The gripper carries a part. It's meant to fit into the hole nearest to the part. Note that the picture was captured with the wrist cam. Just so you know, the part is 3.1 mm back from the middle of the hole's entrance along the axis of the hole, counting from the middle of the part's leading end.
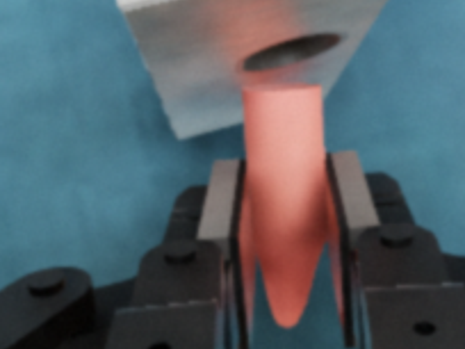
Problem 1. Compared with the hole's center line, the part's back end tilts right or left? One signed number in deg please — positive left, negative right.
14

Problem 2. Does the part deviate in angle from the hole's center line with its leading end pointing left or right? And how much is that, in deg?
Right, 14°

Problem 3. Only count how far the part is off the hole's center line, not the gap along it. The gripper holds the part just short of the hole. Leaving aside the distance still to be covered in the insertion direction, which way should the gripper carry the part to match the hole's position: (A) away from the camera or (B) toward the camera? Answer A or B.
B

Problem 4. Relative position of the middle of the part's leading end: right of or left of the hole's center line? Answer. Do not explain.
Left

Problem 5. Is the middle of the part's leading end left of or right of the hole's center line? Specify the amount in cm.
Left, 0.36 cm

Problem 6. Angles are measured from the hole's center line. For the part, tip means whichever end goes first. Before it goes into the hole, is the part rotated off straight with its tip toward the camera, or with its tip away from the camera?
It's rotated with its tip toward the camera.

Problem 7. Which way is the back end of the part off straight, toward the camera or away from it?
Away from the camera, by 15°.

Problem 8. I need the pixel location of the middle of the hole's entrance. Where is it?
(290, 52)

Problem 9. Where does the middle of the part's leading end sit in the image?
(280, 87)

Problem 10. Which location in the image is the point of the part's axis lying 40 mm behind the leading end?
(291, 286)

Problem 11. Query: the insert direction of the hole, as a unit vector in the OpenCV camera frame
[-0.29, -0.95, 0.14]

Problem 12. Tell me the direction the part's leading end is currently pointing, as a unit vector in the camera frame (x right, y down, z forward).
[-0.05, -0.99, -0.12]

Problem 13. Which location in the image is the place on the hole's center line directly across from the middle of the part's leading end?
(295, 69)

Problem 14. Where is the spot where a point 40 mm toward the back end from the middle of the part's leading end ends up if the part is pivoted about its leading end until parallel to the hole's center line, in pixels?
(341, 289)

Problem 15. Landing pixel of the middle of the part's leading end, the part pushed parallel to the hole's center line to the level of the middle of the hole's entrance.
(276, 71)
